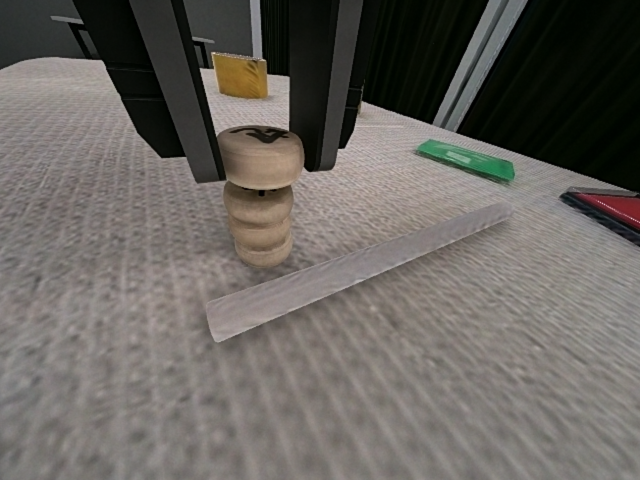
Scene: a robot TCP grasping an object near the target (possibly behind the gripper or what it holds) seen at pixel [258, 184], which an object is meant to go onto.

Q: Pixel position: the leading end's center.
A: [264, 173]
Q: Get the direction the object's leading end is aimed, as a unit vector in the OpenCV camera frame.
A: [-0.10, 0.72, 0.68]
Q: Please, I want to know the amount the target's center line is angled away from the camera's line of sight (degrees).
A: 61°
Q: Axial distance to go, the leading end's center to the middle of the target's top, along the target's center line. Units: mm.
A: 6.6 mm
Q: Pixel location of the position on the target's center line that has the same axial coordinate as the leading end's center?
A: [256, 166]
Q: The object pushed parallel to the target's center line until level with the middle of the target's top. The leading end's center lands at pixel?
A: [265, 191]
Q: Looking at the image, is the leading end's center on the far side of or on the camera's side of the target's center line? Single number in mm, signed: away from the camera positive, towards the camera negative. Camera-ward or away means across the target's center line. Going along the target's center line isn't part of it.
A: -5.2
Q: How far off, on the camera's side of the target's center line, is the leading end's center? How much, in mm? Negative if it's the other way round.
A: 5.2
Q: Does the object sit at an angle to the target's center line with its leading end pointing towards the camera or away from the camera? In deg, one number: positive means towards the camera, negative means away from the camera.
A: 1
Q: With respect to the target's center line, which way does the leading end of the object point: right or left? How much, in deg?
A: Right, 1°
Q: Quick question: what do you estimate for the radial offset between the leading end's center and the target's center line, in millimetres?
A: 5.6 mm
